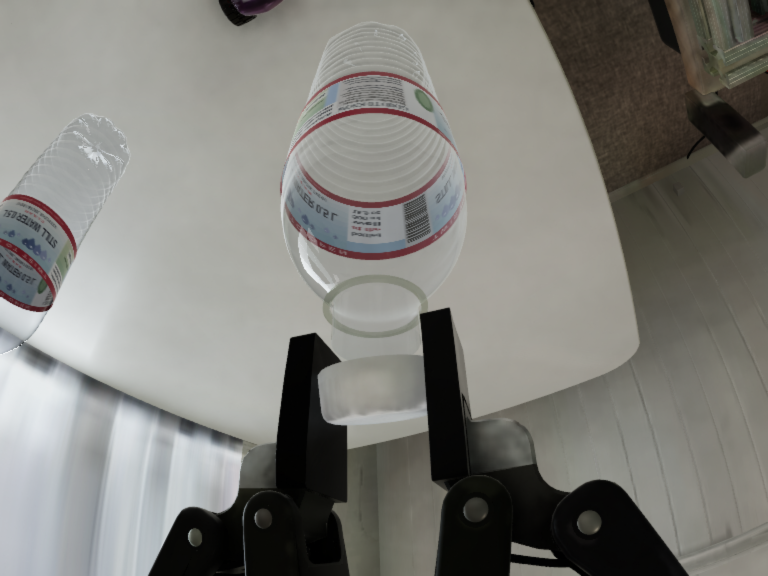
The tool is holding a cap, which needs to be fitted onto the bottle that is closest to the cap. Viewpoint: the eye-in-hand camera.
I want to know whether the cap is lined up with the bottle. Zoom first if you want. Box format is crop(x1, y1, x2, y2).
crop(290, 280, 460, 450)
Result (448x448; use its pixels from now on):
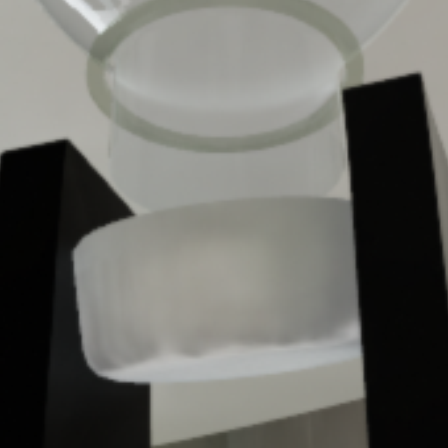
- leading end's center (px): (229, 237)
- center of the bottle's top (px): (227, 169)
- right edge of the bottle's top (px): (347, 165)
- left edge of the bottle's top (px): (107, 171)
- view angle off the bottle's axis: 60°
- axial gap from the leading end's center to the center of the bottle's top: 7.2 mm
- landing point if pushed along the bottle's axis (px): (228, 169)
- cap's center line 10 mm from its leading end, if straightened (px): (232, 340)

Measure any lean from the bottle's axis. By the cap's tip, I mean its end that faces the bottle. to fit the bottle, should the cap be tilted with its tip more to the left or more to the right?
right

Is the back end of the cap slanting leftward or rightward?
It slants rightward.

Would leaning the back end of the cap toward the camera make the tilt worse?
No

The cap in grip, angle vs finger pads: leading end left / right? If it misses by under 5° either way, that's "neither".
neither
